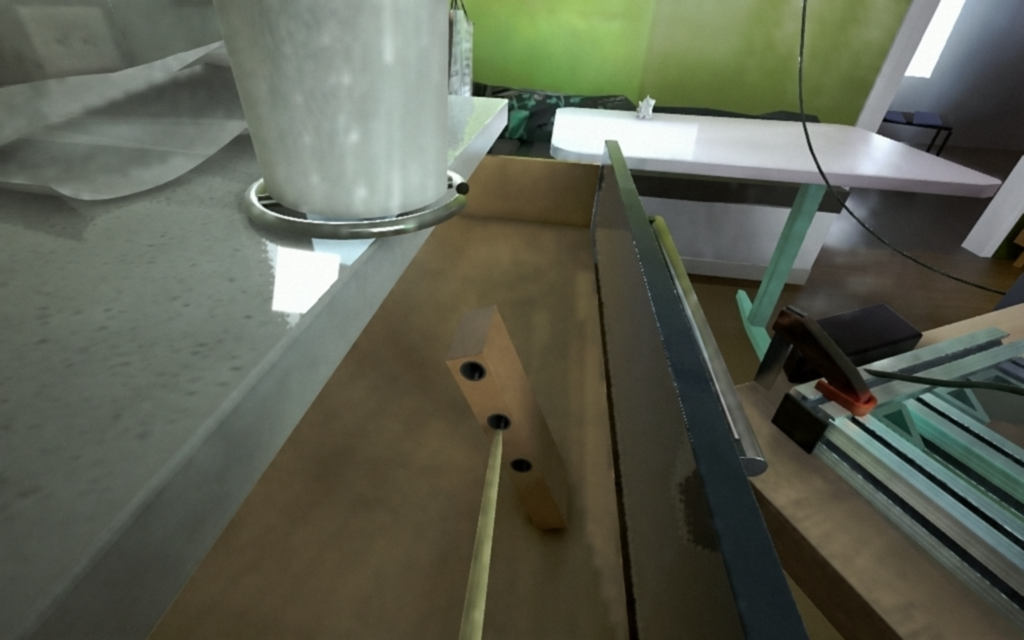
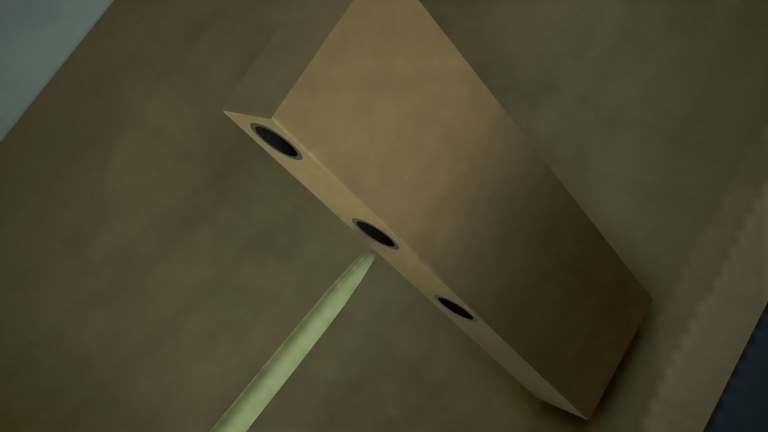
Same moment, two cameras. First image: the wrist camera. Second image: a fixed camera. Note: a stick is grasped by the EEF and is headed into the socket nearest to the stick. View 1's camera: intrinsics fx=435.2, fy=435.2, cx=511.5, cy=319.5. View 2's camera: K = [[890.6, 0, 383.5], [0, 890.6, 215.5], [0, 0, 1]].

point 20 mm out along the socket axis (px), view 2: [330, 305]
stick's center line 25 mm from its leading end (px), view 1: [495, 458]
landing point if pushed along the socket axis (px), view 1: [499, 425]
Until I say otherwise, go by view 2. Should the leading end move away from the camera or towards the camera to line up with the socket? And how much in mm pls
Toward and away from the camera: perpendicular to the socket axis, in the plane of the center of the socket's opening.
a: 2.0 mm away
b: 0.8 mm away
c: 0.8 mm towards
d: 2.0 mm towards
d
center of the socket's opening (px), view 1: [499, 422]
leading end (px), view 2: [372, 251]
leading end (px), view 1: [498, 430]
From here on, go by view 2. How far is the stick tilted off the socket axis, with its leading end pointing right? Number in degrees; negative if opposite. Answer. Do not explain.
+6
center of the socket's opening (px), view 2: [375, 234]
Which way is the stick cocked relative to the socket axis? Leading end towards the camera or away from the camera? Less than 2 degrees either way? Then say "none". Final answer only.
away
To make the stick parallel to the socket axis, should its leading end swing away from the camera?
no
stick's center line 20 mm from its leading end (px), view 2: [323, 312]
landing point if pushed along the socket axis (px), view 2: [380, 239]
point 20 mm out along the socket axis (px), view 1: [493, 452]
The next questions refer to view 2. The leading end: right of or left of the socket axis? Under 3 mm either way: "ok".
ok
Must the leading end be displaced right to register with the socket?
no
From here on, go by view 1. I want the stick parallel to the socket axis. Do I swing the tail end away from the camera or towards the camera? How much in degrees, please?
18 degrees away
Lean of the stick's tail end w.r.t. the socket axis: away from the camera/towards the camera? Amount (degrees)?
18 degrees towards
